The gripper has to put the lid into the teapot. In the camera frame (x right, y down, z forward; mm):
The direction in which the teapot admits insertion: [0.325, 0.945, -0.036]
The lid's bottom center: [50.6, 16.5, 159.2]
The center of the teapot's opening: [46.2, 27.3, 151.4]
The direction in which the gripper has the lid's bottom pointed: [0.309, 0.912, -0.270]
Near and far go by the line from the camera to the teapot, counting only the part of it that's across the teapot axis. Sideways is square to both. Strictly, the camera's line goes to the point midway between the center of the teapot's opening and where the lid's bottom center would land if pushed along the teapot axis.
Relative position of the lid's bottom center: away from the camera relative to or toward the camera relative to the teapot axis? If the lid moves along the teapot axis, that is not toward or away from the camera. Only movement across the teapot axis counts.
Away
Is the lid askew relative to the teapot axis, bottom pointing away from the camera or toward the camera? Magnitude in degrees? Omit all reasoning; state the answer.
13° toward
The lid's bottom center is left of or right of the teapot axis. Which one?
Right
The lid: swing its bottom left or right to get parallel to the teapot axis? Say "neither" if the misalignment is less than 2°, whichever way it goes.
Left
